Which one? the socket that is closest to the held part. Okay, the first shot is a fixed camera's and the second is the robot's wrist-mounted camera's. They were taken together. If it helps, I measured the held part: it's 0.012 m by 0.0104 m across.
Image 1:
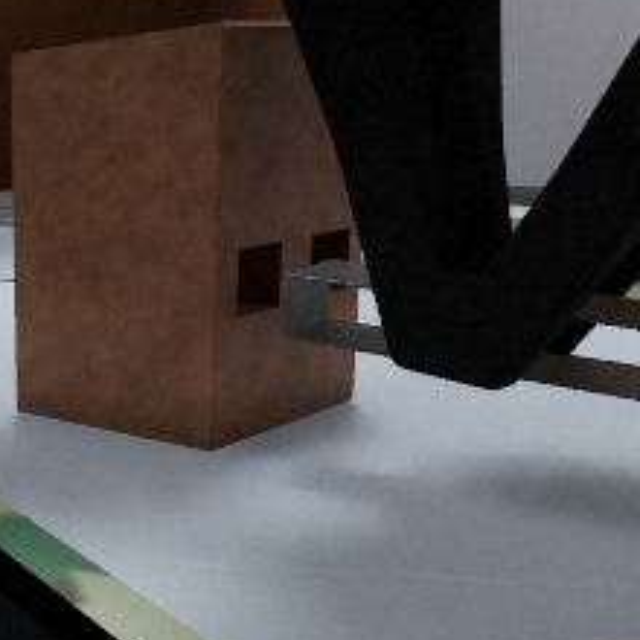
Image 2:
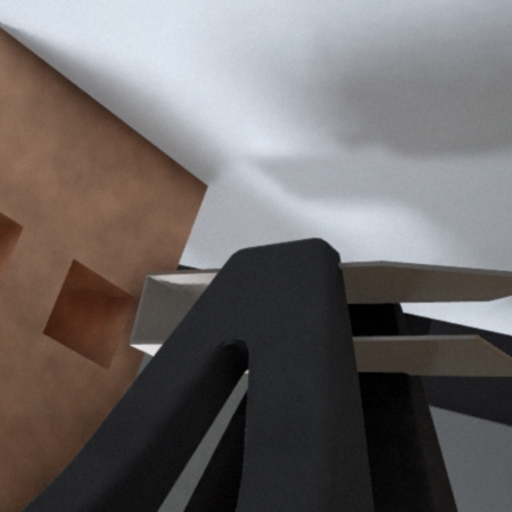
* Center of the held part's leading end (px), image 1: x=305, y=298
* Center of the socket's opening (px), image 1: x=259, y=279
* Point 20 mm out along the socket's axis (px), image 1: x=386, y=286
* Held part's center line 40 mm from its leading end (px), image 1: x=621, y=345
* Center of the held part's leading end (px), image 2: x=167, y=322
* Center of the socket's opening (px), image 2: x=91, y=315
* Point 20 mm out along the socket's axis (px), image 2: x=187, y=324
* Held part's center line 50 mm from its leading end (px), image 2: x=497, y=318
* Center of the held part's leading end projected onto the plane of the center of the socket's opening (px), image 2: x=119, y=318
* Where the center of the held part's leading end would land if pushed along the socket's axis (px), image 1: x=242, y=293
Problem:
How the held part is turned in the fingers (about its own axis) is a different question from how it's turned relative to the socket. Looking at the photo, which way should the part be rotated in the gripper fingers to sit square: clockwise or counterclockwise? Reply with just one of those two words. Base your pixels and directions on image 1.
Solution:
clockwise
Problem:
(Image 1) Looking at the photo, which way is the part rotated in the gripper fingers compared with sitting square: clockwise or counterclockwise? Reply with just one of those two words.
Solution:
counterclockwise
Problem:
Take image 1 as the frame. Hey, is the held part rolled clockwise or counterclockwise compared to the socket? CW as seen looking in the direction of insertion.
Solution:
Counterclockwise
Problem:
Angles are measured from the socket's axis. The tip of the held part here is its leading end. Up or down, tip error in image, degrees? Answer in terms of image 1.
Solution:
Up 4°
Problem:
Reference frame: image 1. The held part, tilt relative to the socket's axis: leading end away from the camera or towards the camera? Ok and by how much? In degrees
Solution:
Towards, 1 degree
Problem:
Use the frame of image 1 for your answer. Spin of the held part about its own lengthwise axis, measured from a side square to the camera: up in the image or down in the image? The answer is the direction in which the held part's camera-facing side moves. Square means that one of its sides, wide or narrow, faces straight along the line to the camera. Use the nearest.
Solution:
Down
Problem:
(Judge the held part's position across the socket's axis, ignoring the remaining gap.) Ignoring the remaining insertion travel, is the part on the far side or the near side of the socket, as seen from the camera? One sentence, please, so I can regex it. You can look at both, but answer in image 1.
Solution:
It is on the near side.
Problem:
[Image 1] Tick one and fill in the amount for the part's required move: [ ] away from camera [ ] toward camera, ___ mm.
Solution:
Away from camera, 4.6 mm
